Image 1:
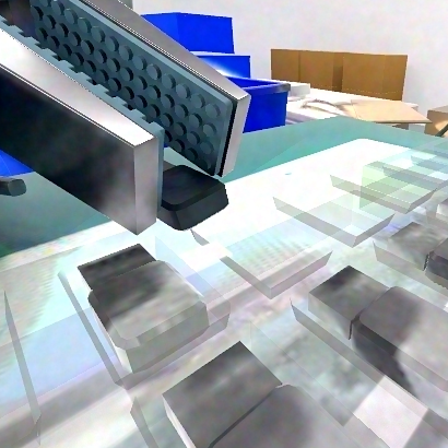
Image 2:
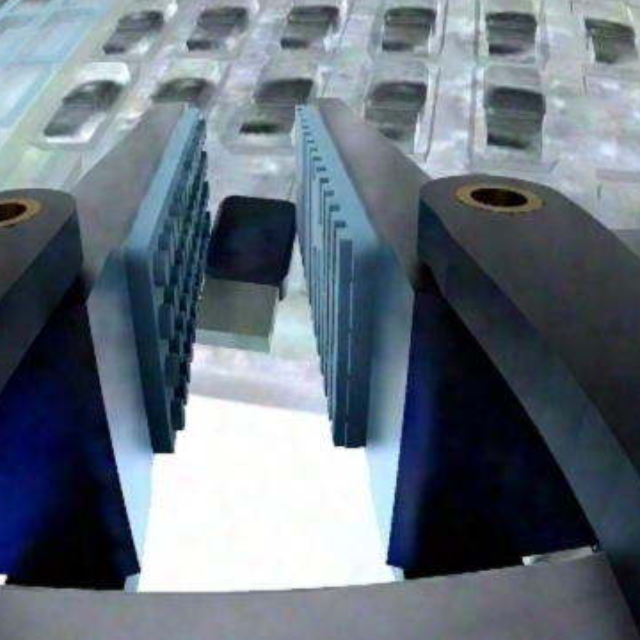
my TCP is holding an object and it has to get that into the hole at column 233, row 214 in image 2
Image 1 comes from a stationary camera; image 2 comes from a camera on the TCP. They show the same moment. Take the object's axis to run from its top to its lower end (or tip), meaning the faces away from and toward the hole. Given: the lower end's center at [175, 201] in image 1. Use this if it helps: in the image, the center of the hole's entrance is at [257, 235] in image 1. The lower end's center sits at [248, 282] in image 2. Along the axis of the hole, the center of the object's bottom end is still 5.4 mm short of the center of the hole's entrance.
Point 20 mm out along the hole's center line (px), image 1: [252, 157]
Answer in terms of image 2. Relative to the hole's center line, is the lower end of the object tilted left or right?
Left
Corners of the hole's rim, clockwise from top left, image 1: [185, 224], [248, 201], [336, 248], [270, 288]
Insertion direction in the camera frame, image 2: [0.15, 0.61, 0.78]
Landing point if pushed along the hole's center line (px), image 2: [254, 301]
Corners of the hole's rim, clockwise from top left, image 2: [214, 155], [299, 158], [257, 287], [160, 277]
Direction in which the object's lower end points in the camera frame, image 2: [-0.01, 0.62, 0.79]
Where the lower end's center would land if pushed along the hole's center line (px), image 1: [178, 220]
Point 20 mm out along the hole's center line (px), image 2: [210, 138]
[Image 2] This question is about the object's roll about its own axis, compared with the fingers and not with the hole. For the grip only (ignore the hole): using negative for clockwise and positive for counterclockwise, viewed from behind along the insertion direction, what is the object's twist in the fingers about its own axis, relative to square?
-11°
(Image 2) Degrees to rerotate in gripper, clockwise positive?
-11°
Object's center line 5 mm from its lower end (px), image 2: [247, 263]
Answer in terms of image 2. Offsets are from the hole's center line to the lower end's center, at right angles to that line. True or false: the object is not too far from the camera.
True
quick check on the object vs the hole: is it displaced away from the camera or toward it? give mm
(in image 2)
toward the camera, 22.6 mm
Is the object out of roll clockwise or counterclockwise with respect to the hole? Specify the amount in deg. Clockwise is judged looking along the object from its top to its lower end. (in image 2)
5° counterclockwise
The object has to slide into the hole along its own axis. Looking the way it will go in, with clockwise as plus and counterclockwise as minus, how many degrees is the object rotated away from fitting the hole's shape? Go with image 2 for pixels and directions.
-5°
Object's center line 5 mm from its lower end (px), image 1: [169, 184]
